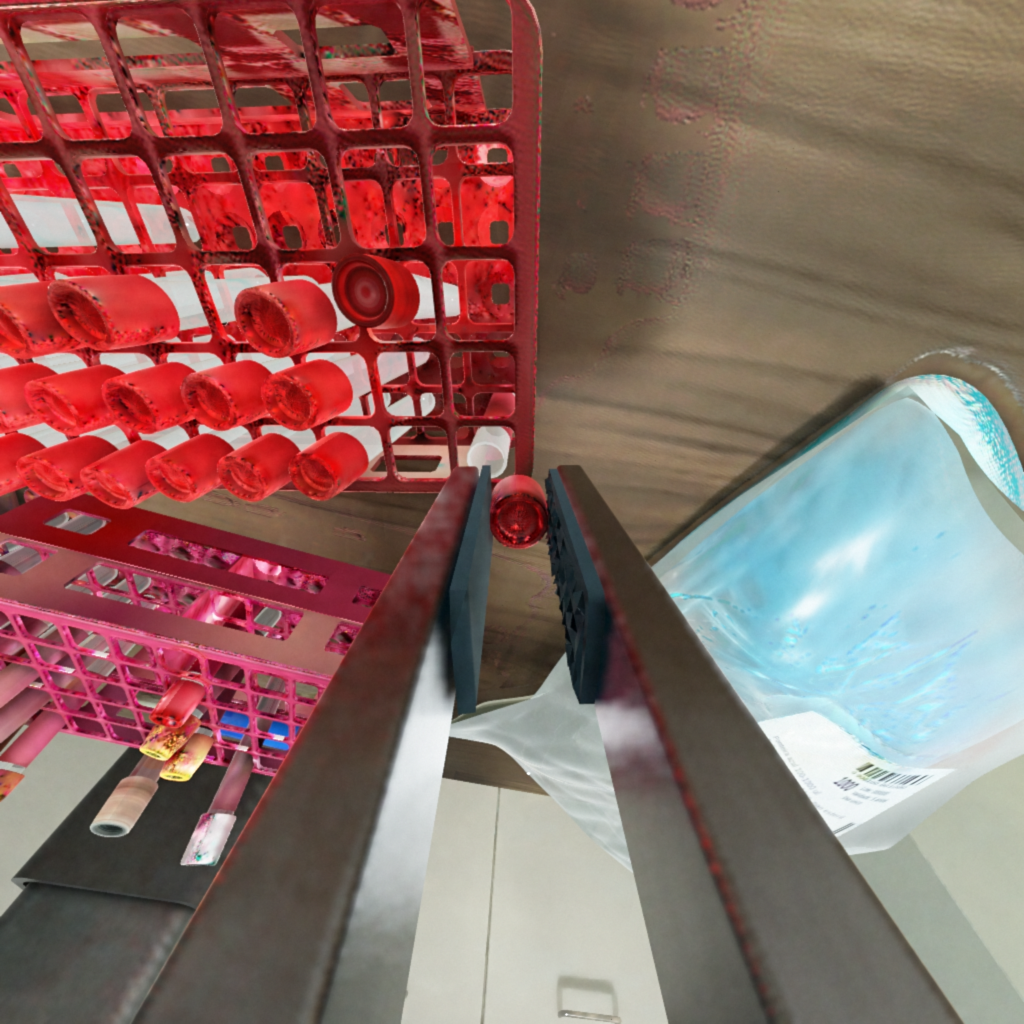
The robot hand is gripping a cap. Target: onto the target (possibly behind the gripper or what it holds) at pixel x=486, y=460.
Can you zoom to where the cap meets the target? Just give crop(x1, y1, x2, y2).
crop(430, 420, 620, 610)
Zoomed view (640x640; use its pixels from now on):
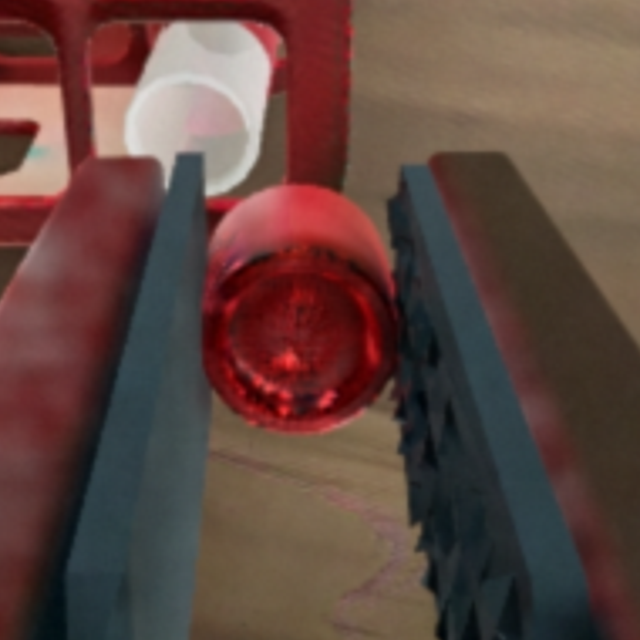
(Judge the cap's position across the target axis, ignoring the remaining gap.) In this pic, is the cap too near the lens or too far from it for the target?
Too far
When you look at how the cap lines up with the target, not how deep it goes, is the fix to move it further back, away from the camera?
No
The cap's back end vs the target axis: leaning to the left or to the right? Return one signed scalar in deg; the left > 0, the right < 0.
-1
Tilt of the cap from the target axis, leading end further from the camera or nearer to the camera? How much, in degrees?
Further, 11 degrees
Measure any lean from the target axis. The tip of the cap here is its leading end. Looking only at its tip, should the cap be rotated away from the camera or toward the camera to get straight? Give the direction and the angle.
Toward the camera, 11°
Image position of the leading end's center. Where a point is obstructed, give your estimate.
[295, 271]
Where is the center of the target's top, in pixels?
[191, 137]
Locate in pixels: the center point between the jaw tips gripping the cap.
[296, 278]
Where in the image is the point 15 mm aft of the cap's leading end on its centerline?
[298, 339]
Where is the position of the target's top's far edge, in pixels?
[182, 198]
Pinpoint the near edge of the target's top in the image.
[200, 71]
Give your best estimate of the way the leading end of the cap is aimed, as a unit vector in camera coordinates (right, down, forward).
[0.00, -0.34, 0.94]
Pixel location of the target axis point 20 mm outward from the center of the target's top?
[159, 250]
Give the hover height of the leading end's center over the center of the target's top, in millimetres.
8 mm
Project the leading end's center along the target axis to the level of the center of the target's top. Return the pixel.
[299, 226]
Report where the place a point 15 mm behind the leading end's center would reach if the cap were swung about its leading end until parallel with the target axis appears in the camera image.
[287, 375]
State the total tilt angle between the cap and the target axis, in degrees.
11 degrees
